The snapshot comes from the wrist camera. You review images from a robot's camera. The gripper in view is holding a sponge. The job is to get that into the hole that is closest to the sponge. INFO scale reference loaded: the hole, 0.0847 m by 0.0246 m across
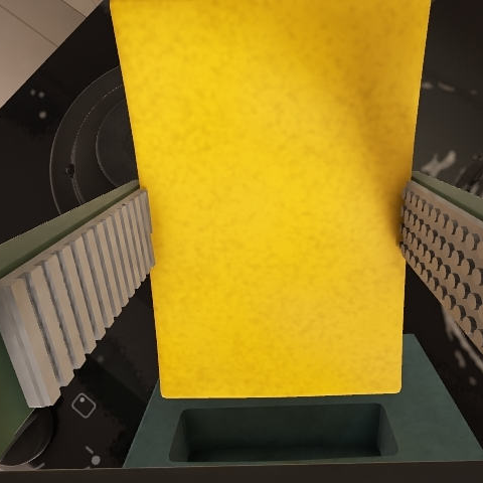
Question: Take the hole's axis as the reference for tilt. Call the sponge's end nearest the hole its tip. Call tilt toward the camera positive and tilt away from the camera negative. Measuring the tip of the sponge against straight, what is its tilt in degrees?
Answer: +7°
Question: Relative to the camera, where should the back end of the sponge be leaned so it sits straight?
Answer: Toward the camera
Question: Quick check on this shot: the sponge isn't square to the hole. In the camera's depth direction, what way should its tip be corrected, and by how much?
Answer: Away from the camera, 7°
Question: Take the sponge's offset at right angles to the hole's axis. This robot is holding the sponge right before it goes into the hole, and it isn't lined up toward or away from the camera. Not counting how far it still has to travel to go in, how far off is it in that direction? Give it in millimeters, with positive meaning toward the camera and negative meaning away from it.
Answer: +2 mm
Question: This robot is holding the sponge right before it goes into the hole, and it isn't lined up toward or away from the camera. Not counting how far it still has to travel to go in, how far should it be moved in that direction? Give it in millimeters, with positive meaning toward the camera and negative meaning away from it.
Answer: -2 mm
